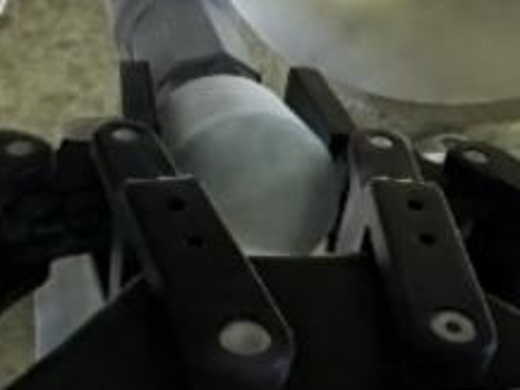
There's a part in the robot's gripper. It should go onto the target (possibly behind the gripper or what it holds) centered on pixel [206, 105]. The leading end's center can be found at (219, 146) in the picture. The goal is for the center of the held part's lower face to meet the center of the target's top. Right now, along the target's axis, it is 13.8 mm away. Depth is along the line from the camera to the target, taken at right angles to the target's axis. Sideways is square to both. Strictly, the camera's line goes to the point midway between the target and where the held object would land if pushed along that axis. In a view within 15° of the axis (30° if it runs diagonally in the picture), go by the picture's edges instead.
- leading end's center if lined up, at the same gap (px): (219, 138)
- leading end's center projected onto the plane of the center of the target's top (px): (206, 112)

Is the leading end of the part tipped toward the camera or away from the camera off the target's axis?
away

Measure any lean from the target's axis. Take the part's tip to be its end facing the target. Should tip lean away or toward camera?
toward

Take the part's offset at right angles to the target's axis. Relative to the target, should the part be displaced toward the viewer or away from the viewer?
Toward the viewer

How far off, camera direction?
2.2 mm too far from the camera.
